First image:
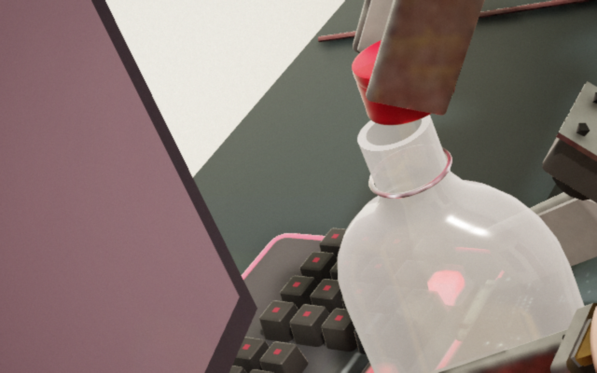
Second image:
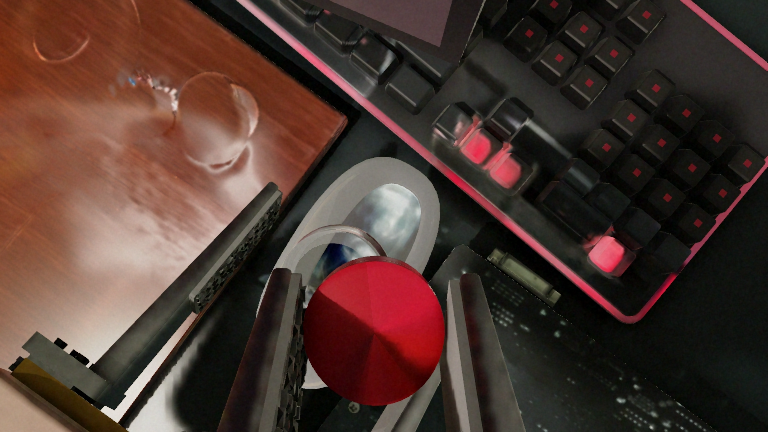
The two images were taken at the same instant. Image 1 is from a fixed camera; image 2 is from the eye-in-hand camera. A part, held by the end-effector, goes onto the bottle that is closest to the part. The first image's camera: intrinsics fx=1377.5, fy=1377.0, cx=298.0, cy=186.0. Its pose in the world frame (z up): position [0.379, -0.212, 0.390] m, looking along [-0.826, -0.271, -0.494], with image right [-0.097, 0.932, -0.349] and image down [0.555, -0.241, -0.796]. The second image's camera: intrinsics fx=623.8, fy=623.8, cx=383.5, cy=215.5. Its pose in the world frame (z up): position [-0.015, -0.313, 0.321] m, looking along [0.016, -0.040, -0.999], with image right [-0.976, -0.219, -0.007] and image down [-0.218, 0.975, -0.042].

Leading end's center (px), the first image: (410, 99)
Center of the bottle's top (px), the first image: (393, 128)
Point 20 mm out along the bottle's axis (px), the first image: (373, 77)
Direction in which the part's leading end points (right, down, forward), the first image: [0.34, 0.81, 0.48]
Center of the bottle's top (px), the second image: (332, 283)
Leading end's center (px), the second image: (375, 321)
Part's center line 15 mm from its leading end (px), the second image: (374, 331)
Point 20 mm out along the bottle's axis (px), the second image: (323, 289)
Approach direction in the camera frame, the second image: [0.01, 0.04, 1.00]
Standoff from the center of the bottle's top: 2.2 mm
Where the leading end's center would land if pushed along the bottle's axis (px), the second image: (375, 319)
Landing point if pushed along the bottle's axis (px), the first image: (412, 105)

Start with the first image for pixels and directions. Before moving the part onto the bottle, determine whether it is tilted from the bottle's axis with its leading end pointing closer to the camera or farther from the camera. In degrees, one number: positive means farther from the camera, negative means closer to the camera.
-1

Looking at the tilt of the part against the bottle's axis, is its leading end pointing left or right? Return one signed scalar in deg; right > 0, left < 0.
-1

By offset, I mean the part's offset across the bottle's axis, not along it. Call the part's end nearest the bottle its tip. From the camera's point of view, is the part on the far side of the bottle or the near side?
The far side

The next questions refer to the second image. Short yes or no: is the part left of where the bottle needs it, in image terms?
No

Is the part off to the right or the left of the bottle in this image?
The right
